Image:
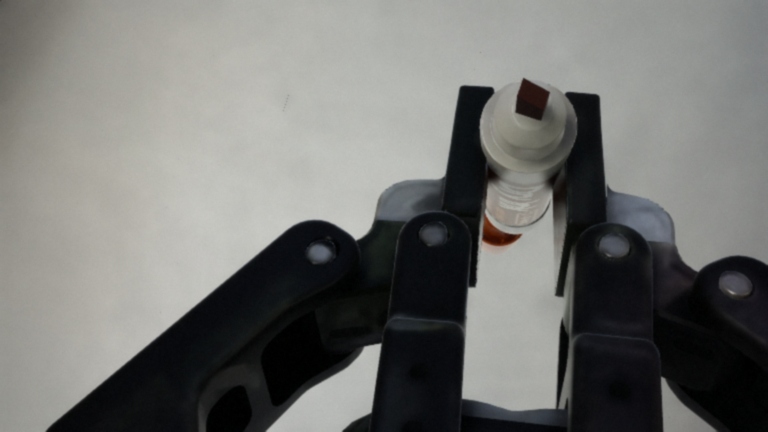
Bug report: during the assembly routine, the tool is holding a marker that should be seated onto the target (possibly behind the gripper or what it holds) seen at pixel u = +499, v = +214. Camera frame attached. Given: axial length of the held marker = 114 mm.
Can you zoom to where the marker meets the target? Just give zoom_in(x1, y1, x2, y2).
zoom_in(460, 150, 560, 250)
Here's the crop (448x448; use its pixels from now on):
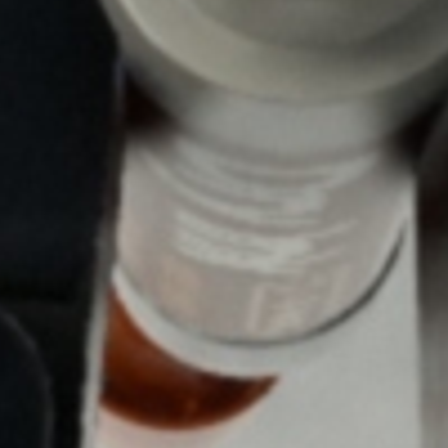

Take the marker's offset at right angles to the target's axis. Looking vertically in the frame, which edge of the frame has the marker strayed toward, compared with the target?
The bottom edge

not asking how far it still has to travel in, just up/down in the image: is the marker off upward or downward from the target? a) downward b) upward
a

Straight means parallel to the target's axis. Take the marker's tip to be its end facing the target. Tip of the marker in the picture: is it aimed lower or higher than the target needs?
higher

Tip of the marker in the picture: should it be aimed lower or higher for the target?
lower

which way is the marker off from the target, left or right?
right
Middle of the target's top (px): x=177, y=287
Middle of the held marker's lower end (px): x=248, y=237
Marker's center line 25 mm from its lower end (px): x=259, y=172
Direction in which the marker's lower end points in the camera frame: [0.13, 0.13, 0.98]

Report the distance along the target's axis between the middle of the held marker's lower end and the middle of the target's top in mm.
Can't tell exactly from nearly end-on: roughly 3 to 30 mm. A look from the side would help.
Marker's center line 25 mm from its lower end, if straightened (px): x=275, y=133
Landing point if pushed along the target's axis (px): x=227, y=318
